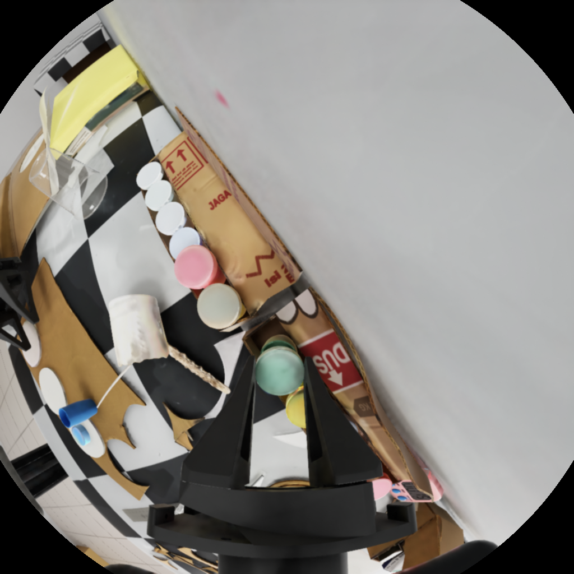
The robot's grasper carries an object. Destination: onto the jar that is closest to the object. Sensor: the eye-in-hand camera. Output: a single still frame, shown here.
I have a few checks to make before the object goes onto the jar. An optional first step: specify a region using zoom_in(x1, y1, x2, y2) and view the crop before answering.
zoom_in(230, 330, 330, 430)
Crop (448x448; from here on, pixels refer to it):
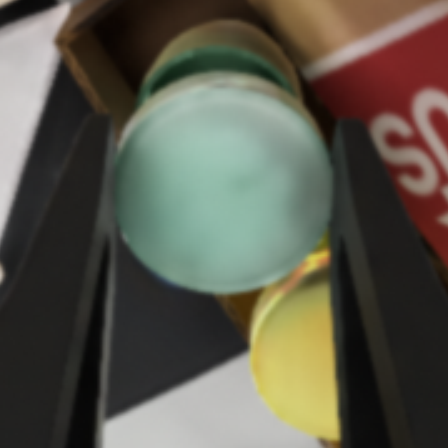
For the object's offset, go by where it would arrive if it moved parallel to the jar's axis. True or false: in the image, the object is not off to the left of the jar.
True
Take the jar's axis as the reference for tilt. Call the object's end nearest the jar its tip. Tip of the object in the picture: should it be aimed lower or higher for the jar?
lower
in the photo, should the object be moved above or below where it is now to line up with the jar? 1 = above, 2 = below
1
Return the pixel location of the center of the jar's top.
(217, 130)
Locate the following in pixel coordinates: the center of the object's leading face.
(222, 173)
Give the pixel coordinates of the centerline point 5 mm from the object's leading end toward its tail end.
(223, 185)
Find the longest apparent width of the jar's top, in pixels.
172
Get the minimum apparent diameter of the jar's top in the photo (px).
165
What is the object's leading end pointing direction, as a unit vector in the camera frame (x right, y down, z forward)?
[-0.06, 0.02, 1.00]
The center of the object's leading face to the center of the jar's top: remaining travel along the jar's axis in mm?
Can't tell exactly from nearly end-on: roughly 3 to 19 mm. A side view would settle it.
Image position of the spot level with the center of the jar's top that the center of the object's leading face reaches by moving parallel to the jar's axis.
(223, 165)
